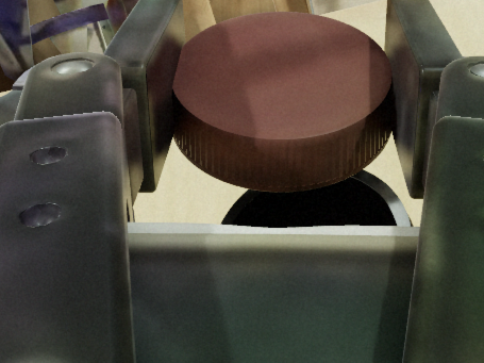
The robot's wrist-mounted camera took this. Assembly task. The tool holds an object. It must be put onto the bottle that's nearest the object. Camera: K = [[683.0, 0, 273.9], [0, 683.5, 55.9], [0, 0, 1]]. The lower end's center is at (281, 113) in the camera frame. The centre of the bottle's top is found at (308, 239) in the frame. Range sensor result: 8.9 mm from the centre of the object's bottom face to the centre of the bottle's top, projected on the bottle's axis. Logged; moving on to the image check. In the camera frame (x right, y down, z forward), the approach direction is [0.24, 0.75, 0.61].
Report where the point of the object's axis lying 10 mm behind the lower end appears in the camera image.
(281, 69)

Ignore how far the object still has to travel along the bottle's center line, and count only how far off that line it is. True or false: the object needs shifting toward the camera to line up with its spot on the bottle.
True

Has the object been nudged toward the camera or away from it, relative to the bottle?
Away from it

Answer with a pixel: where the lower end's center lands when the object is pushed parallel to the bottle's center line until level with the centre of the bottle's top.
(291, 144)

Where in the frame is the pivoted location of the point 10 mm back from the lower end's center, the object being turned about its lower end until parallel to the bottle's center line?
(268, 74)

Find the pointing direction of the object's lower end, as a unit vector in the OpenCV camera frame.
[0.01, 0.83, 0.56]

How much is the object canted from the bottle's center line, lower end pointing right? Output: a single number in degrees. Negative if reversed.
-14

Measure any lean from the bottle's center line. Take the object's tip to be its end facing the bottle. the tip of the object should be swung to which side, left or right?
right

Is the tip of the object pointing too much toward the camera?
Yes

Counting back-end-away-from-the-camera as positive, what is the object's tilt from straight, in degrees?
2 degrees

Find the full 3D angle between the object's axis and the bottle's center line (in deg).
14°

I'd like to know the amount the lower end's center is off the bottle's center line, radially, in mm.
23 mm
